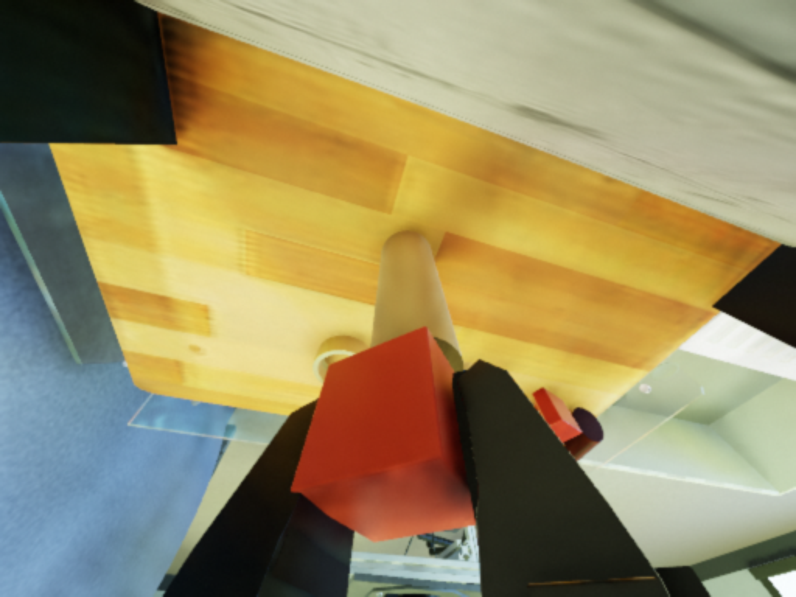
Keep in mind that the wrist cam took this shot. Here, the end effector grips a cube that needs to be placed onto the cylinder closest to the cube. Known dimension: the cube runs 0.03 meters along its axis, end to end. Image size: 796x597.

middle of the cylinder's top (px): (415, 371)
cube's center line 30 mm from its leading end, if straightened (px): (403, 506)

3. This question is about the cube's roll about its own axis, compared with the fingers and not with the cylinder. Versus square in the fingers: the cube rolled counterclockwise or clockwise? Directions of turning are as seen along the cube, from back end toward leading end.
counterclockwise
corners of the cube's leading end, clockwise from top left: (328, 363), (425, 324), (468, 393), (382, 420)

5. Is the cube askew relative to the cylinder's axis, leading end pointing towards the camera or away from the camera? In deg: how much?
towards, 0.4 degrees
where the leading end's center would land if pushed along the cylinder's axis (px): (400, 365)
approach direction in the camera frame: [-0.01, -0.54, 0.84]

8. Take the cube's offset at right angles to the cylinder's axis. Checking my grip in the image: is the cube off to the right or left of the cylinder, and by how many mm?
Left, 4 mm

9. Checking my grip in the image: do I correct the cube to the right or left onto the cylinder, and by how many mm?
Right, 4 mm

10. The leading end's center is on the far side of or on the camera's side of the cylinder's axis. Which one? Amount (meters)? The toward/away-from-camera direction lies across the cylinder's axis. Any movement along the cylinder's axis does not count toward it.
camera's side, 0.003 m

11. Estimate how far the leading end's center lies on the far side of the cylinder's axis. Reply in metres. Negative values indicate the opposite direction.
-0.003
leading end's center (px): (401, 379)
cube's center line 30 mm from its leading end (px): (400, 506)

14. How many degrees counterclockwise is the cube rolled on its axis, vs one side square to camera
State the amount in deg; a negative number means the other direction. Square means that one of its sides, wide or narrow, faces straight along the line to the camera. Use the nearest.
28.0
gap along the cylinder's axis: 0.005 m
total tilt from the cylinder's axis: 1.2 degrees
